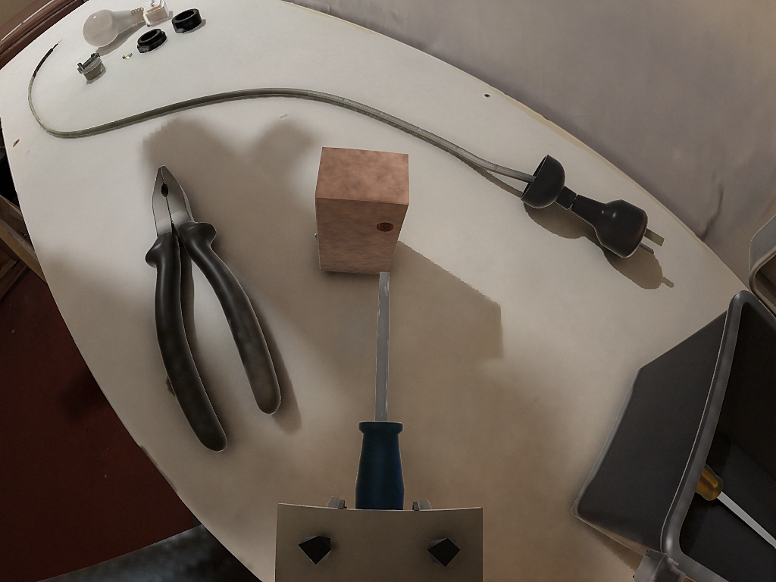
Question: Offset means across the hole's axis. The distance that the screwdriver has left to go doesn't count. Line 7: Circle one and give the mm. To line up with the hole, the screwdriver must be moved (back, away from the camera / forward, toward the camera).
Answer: Back, away from the camera, 6.0 mm
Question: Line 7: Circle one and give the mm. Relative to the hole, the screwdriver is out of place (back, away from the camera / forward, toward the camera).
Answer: Forward, toward the camera, 6.0 mm
